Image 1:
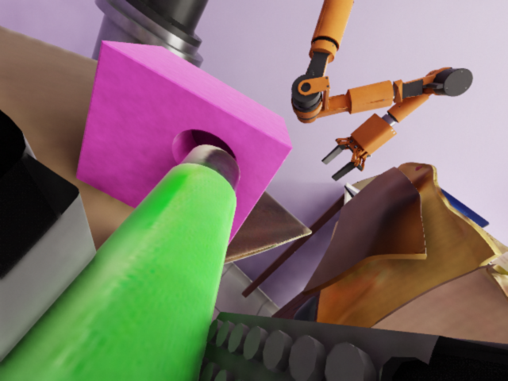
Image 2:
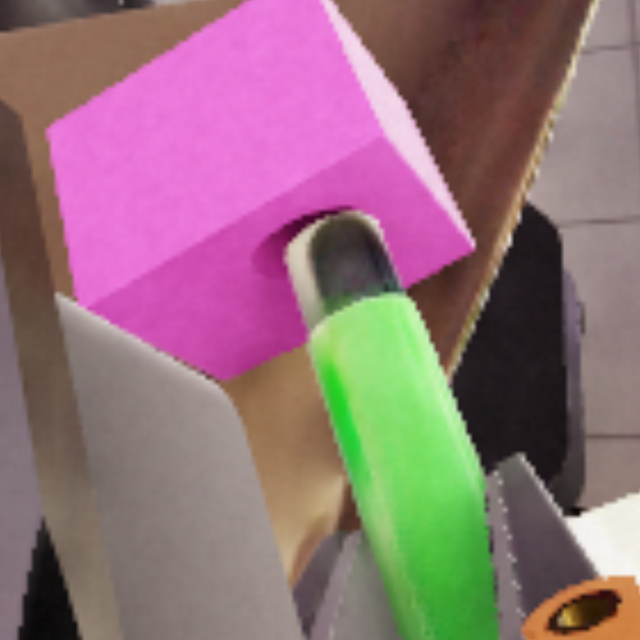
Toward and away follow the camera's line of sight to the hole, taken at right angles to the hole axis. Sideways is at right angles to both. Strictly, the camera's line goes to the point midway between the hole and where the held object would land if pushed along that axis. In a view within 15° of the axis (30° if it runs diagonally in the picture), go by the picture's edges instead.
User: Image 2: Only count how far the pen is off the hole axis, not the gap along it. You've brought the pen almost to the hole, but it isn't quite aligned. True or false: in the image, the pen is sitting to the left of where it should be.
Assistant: False
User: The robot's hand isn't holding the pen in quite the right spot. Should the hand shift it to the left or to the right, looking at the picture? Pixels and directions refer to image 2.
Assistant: It should shift it to the left.
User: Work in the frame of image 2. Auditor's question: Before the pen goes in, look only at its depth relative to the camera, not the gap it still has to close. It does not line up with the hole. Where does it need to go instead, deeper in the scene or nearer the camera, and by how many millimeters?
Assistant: Deeper in the scene, 1.6 mm
